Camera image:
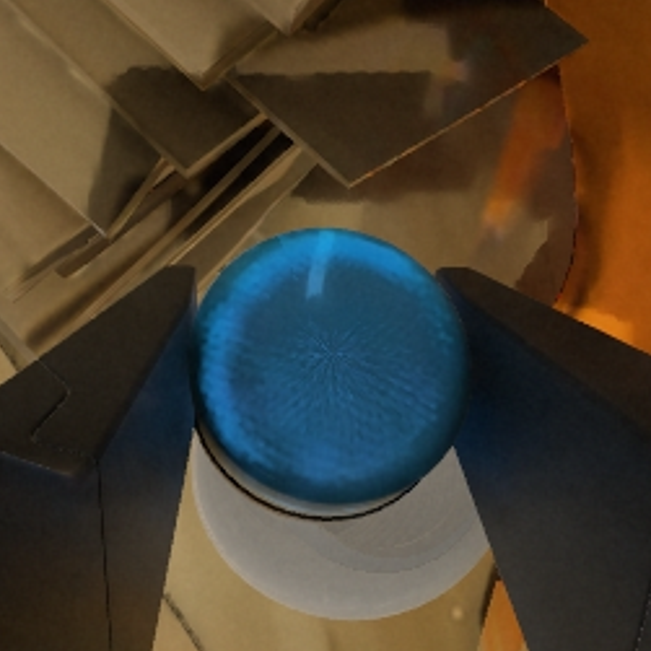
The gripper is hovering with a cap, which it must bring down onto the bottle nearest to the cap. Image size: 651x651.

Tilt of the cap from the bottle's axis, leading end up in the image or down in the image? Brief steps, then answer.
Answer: Leading end at x=315, y=388
10 mm back along its center line: x=325, y=367
If it were straight, that would be at x=324, y=386
The difference has a component of 18.8 px up in the image
At about 8.95 px/mm, that's 18.8 / 8.95 = 2.1 mm
Its rear end leans asin(2.1 / 10) = 12° that way, so its leading end points down in the image
Answer: down
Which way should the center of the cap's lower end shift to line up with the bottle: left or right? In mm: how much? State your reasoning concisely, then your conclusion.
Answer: Leading end at x=315, y=388, bottle at x=387, y=459
Gap along the axis ≈ 14.8 mm
Pushed straight on, it lands at x=305, y=391
Its miss has a component of 80.0 px left
Scale that way ≈ 7.14 px/mm
Offset = 80.0 / 7.14 = 11.2 mm
Answer: right, 11.2 mm
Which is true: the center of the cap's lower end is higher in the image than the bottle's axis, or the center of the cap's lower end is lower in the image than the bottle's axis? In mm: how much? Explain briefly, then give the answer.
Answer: Leading end at x=315, y=388, bottle at x=387, y=459
Gap along the axis ≈ 14.8 mm
Pushed straight on, it lands at x=305, y=391
Its miss has a component of 68.4 px up in the image
Scale that way ≈ 7.33 px/mm
Offset = 68.4 / 7.33 = 9.3 mm
Answer: higher, 9.3 mm
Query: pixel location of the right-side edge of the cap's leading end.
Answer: x=444, y=389
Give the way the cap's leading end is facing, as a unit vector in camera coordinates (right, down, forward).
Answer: [0.00, 0.42, 0.91]
